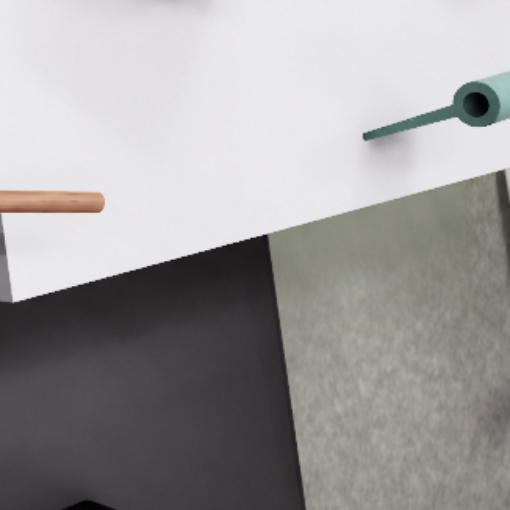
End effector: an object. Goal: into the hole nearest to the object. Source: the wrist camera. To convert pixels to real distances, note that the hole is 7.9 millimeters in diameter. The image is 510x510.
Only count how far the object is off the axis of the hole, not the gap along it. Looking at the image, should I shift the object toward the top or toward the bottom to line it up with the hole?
Shift it toward the bottom of the image.
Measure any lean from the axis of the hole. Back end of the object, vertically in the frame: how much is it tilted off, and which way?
15.3°, up
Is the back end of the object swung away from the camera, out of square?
Yes
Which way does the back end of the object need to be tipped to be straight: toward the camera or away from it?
The back end needs to be tipped toward the camera.
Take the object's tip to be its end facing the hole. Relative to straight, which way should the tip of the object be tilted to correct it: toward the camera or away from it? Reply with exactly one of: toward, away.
away
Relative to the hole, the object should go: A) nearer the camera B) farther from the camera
A
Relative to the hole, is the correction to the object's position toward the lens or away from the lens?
Toward the lens
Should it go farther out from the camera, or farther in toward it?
Farther in toward the camera, 4 mm.
